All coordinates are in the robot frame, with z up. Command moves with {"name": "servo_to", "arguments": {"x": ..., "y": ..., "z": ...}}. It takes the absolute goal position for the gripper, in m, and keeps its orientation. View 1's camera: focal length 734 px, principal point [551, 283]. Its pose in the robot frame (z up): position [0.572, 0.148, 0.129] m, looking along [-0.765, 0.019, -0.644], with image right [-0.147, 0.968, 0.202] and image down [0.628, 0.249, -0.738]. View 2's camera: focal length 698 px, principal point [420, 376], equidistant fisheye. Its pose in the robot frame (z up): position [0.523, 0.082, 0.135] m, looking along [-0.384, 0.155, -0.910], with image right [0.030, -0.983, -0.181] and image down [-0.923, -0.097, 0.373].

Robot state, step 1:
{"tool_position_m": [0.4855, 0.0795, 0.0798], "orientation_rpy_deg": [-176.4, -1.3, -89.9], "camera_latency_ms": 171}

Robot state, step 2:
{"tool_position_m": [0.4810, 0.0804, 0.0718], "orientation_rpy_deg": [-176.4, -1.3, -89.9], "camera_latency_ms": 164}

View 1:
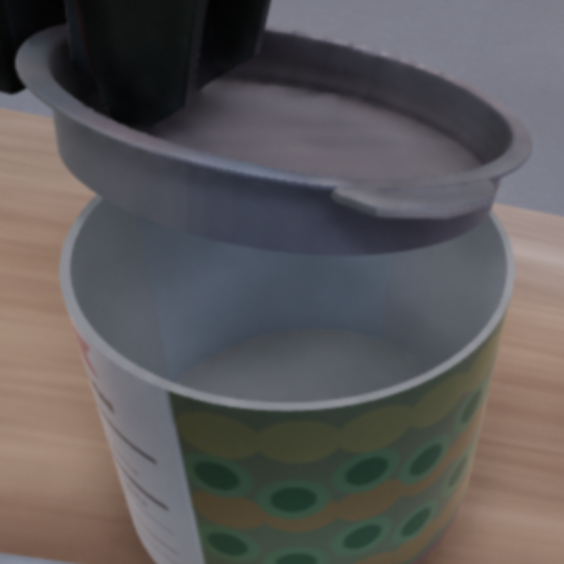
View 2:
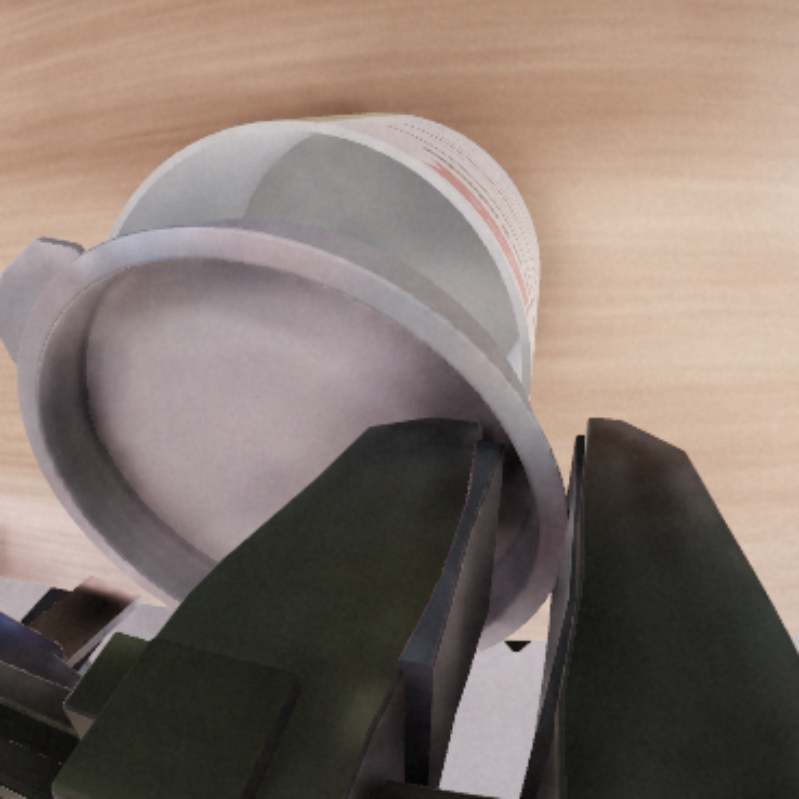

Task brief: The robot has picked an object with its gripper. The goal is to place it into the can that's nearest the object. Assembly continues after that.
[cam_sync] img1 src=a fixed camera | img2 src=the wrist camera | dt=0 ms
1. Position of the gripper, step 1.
[0.4855, 0.0795, 0.0798]

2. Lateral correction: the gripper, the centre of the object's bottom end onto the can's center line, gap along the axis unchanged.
{"name": "servo_to", "arguments": {"x": 0.4875, "y": 0.0846, "z": 0.0718}}

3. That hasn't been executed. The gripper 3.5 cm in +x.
{"name": "servo_to", "arguments": {"x": 0.5160, "y": 0.0804, "z": 0.0718}}

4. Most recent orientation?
[-176.4, -1.3, -89.9]
